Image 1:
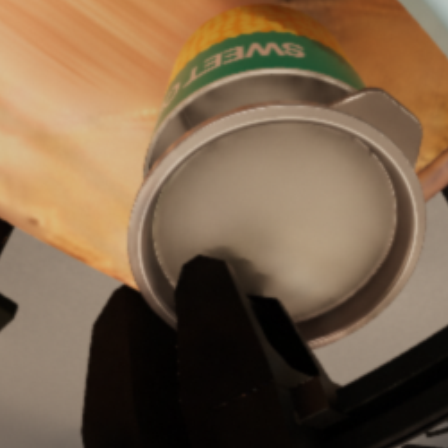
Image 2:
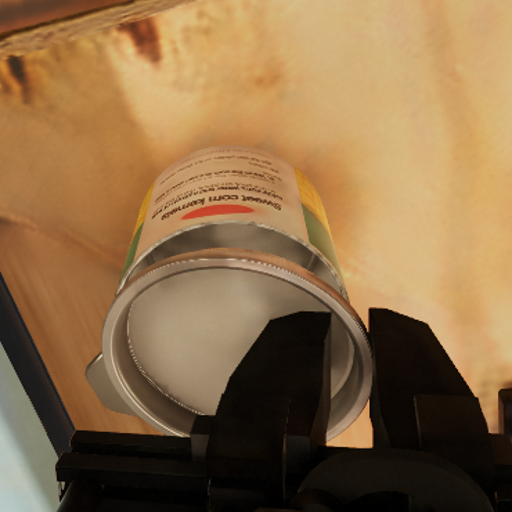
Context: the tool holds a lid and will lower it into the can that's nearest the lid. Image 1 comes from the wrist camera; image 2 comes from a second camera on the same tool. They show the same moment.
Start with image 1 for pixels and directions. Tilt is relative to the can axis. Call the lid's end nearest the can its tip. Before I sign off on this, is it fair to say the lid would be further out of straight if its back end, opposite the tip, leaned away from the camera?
No
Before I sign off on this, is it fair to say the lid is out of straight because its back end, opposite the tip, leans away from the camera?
No
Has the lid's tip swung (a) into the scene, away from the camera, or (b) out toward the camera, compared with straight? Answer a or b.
a
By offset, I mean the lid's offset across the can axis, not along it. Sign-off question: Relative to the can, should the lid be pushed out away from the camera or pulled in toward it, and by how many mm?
In toward the camera, 3.7 mm
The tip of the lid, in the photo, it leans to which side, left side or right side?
left
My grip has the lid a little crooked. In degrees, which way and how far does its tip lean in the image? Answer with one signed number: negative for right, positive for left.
3.6°
